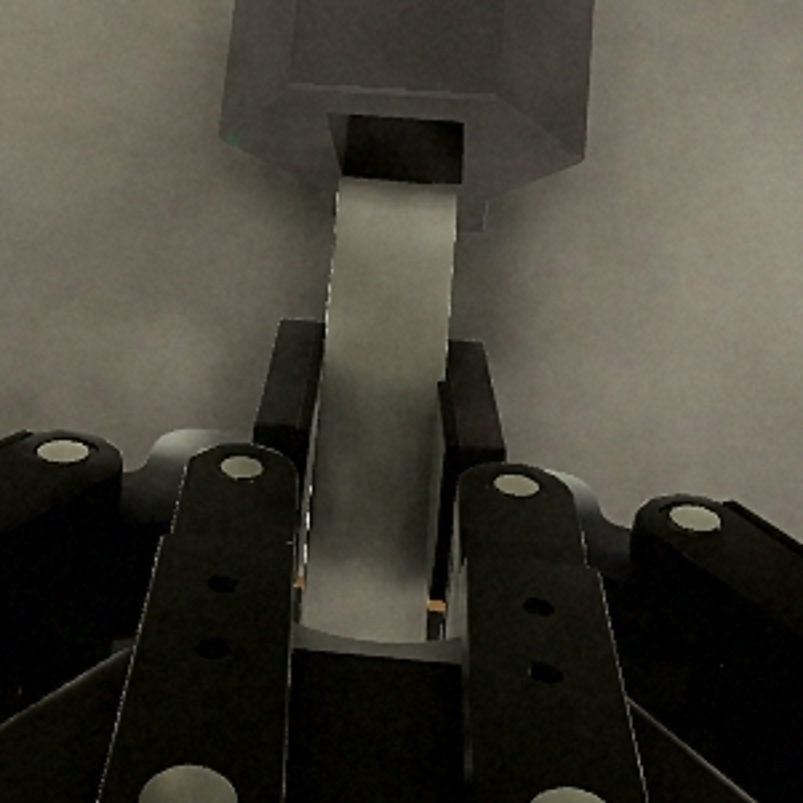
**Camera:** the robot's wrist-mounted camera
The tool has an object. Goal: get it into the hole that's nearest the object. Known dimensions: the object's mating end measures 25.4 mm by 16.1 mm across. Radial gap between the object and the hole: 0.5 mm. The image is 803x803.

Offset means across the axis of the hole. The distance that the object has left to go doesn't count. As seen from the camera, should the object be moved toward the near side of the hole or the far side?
near

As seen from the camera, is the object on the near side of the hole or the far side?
far
